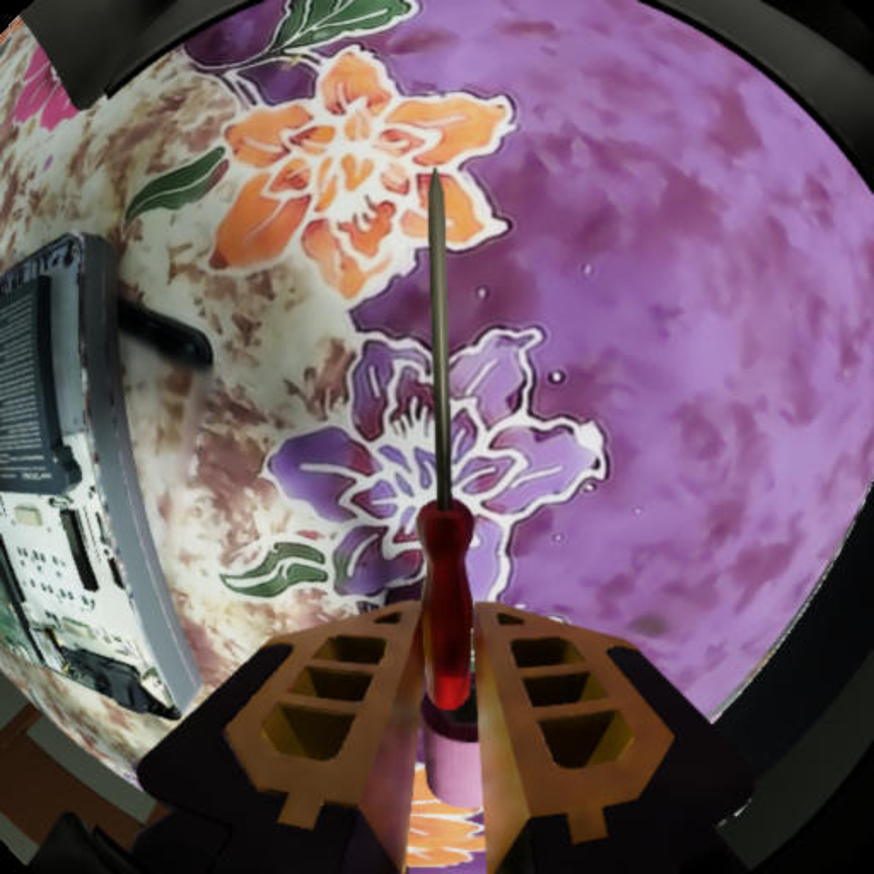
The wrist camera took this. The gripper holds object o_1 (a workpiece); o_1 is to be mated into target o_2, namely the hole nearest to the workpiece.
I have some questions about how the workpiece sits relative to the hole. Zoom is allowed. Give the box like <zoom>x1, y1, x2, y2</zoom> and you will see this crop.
<zoom>370, 630, 610, 870</zoom>
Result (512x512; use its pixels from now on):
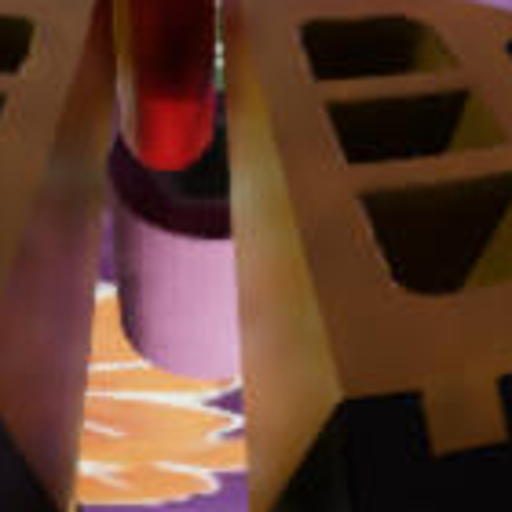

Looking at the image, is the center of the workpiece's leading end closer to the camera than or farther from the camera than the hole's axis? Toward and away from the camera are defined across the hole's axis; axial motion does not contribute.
Closer

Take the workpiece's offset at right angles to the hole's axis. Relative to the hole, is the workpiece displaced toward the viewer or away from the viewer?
Toward the viewer

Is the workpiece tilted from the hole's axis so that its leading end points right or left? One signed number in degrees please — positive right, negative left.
0.2

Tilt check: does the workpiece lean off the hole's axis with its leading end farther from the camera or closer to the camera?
Farther

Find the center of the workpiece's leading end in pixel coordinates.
(168,149)

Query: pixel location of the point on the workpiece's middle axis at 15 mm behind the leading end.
(166,73)

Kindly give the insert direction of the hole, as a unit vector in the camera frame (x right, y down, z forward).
[0.02, 0.98, 0.20]

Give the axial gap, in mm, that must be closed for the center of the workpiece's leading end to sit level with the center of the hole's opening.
6.1 mm

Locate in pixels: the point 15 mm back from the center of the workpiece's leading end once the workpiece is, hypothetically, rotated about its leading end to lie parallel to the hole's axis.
(167,66)

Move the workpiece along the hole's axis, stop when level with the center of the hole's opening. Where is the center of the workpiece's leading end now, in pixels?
(168,178)

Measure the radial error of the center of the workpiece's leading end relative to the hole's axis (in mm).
7.0
